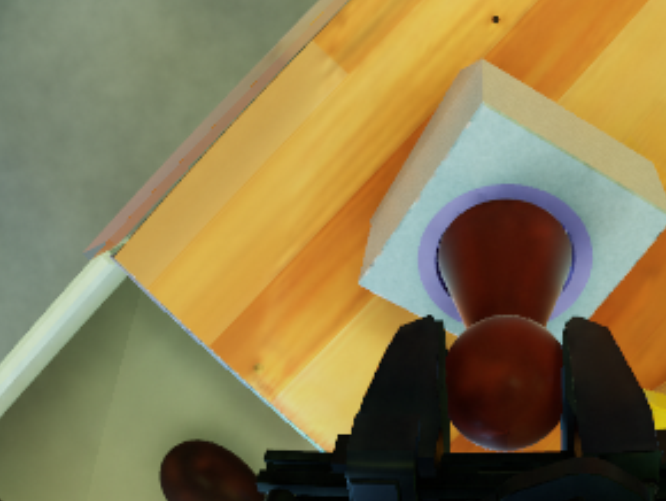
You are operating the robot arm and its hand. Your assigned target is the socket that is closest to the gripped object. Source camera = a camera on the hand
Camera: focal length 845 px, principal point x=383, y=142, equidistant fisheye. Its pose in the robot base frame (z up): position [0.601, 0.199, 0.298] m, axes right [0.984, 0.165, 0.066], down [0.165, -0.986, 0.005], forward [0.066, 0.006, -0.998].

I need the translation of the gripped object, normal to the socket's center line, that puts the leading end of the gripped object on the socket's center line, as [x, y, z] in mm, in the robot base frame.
[1.0, -3.1, -1.4]
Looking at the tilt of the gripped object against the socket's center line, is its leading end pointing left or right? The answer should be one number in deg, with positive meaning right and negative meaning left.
1
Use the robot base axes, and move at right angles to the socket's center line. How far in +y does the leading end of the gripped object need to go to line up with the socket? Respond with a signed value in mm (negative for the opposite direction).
-3
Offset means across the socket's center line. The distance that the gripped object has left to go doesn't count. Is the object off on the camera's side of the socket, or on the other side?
the camera's side
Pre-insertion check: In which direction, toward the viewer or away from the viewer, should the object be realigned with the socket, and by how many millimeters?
Away from the viewer, 4 mm
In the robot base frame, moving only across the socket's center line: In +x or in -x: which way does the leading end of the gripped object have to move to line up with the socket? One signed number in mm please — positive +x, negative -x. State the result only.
1
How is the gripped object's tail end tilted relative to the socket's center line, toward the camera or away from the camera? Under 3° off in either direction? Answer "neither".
neither
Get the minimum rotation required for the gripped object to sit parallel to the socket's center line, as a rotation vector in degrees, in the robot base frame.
[0, 1, 0]
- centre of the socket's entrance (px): x=505, y=262
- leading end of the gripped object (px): x=505, y=255
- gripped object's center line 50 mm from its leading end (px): x=505, y=366
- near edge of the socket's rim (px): x=502, y=200
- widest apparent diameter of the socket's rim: 140 px
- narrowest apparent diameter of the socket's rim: 118 px
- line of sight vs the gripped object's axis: 32°
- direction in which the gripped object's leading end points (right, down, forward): [0.12, -0.41, 0.90]
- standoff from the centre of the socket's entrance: 2 mm
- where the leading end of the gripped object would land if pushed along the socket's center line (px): x=504, y=252
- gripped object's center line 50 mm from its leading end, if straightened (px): x=509, y=366
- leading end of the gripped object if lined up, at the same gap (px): x=505, y=266
